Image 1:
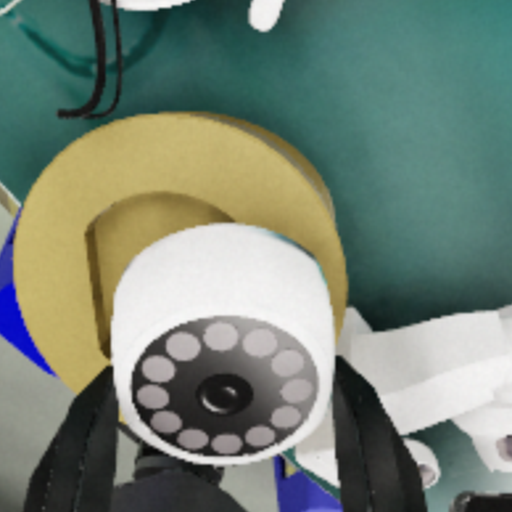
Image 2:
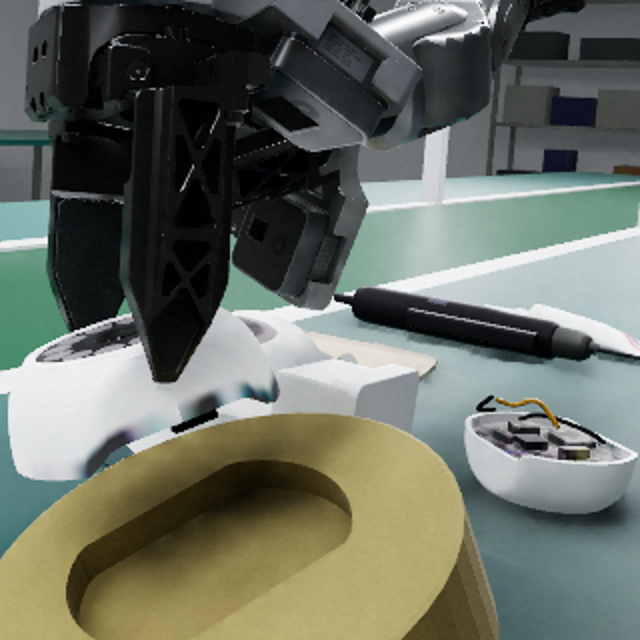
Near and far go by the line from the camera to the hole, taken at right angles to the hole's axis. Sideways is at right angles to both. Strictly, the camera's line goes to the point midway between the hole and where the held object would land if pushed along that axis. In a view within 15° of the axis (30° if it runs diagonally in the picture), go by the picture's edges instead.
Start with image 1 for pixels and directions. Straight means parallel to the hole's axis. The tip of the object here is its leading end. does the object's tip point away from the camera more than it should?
no
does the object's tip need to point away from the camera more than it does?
yes
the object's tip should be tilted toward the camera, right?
no
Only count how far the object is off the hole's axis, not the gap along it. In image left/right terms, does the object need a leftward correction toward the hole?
Yes
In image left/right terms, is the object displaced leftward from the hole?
No
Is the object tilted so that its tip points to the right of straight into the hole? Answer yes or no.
no
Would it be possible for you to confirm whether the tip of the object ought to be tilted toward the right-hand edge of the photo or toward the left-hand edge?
It ought to be tilted toward the right-hand edge.
